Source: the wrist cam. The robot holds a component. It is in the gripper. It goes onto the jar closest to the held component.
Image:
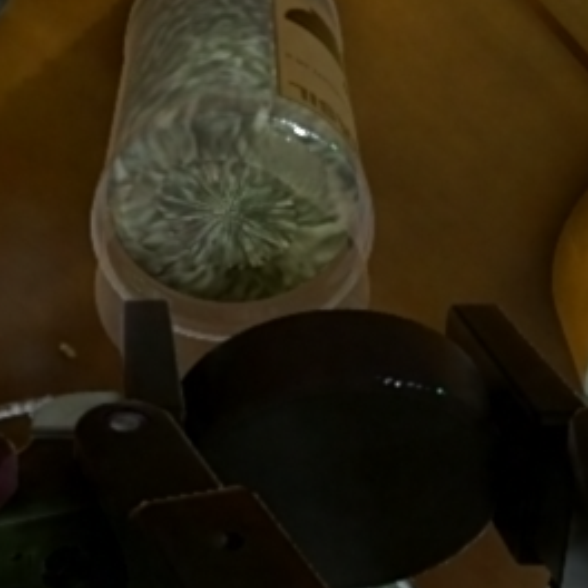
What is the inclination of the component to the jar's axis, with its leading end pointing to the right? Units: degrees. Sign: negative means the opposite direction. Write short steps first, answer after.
Leading end at (323,424)
10 mm back along its center line: (334,481)
If it were straight, that would be at (328,478)
The difference has a component of 5.8 px to the right
At about 7.61 px/mm, that's 5.8 / 7.61 = 0.8 mm
Its back end leans asin(0.8 / 10) = 5° that way, so its leading end points to the left
So: -5
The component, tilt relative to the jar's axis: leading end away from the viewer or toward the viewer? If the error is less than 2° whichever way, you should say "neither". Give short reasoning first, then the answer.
If it were straight, the component would be seen about 45° from end-on
It's seen about 49° from end-on
Its back end leans 49 - 45 = 4° away from the viewer, so its leading end points toward the viewer
So: toward
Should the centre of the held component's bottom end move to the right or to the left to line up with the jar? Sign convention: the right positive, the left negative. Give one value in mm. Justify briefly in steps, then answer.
Leading end at (323,424), jar at (230,239)
Gap along the axis ≈ 27.5 mm
Pushed straight on, it lands at (312,302)
Its miss has a component of 78.6 px to the right
Scale that way ≈ 6.37 px/mm
Offset = 78.6 / 6.37 = 12.3 mm
So: -12.3
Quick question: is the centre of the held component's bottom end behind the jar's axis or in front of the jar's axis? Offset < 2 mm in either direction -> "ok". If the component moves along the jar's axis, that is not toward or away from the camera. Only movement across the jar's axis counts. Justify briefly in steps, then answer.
Leading end at (323,424), jar at (230,239)
Gap along the axis ≈ 27.5 mm
Pushed straight on, it lands at (312,302)
Its miss has a component of 65.8 px away from the viewer
Scale that way ≈ 5.03 px/mm
Offset = 65.8 / 5.03 = 13.1 mm
So: behind
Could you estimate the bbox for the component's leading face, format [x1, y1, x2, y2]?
[165, 307, 485, 522]
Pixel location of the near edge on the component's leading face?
(323,307)
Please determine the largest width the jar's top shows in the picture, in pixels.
282
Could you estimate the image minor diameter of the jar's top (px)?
228
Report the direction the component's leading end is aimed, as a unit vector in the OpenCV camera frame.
[0.01, -0.61, 0.79]
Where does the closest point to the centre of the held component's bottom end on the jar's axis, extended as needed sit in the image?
(230,357)
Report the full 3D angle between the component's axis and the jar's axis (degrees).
6
